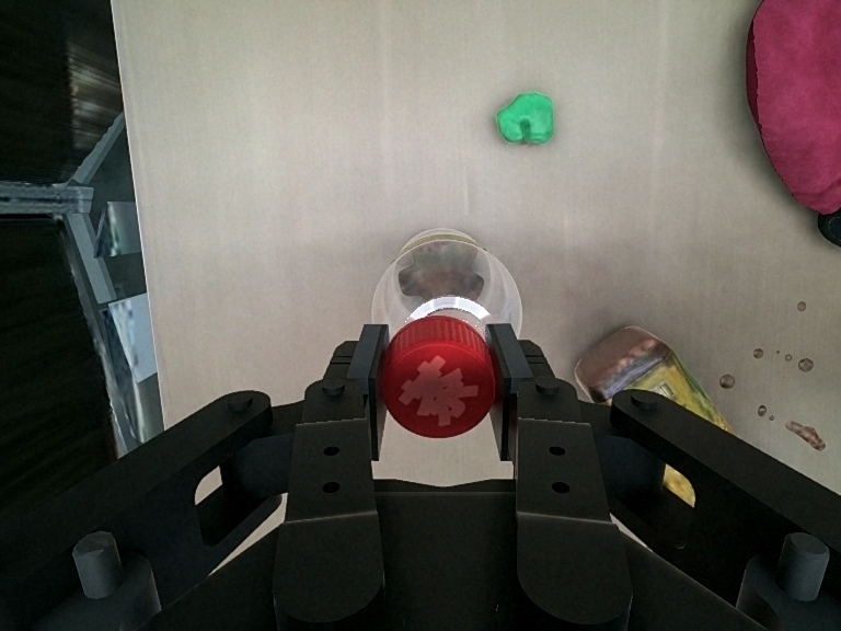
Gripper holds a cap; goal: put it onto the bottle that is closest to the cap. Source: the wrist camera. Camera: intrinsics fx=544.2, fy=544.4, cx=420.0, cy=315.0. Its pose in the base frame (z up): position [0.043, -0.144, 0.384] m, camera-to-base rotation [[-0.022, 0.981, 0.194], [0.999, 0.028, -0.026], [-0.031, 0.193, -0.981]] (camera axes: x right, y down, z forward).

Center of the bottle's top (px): (451, 359)
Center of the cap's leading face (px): (437, 364)
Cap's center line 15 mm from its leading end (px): (438, 390)
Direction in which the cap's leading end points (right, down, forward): [0.01, -0.37, 0.93]
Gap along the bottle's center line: 0.0046 m
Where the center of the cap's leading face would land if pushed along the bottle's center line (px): (437, 359)

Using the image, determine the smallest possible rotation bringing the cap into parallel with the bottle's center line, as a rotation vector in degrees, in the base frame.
[1, -11, 0]

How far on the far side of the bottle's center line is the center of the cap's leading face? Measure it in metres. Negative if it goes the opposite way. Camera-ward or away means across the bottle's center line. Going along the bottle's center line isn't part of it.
-0.0003

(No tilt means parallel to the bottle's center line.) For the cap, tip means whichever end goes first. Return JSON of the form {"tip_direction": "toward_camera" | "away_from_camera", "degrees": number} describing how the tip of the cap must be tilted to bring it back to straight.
{"tip_direction": "away_from_camera", "degrees": 10.7}
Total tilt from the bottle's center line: 10.7°
